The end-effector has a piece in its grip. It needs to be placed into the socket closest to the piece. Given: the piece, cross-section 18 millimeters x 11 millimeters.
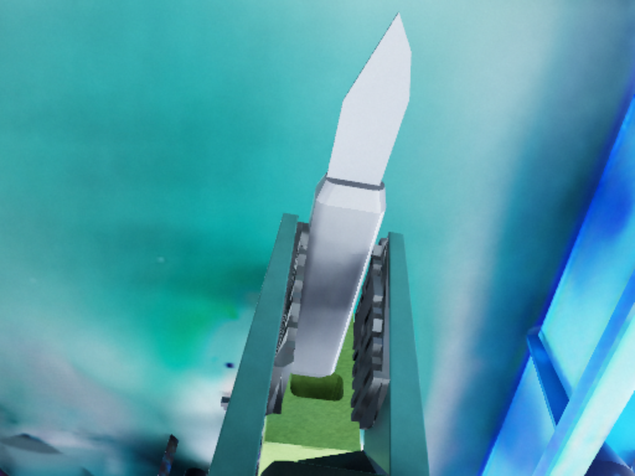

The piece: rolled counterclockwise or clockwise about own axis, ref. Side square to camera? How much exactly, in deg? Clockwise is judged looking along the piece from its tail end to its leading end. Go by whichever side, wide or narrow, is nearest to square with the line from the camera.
9° counterclockwise
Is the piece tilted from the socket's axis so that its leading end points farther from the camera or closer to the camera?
farther
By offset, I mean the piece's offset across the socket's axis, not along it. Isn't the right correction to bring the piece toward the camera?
No
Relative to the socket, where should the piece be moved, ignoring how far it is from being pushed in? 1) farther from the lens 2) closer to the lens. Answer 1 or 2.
1
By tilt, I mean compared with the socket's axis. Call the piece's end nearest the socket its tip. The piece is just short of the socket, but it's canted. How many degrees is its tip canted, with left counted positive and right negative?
+2°
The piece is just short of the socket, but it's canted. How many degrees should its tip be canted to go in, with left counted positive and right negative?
-2°
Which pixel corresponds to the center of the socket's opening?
[317, 384]
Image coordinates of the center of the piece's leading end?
[306, 365]
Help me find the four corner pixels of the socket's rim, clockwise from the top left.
[291, 368], [342, 374], [343, 402], [289, 395]
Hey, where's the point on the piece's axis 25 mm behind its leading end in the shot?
[319, 317]
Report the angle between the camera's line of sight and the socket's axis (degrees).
40
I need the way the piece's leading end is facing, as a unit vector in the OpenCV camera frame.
[-0.17, 0.75, 0.63]
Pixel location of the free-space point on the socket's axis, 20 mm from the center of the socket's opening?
[325, 348]
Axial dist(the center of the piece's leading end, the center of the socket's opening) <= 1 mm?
no
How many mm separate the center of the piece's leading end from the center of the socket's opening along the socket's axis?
21 mm
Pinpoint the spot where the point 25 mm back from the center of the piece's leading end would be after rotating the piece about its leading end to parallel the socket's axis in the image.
[317, 311]
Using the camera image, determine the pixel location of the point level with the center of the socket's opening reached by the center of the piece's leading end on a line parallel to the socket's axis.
[298, 405]
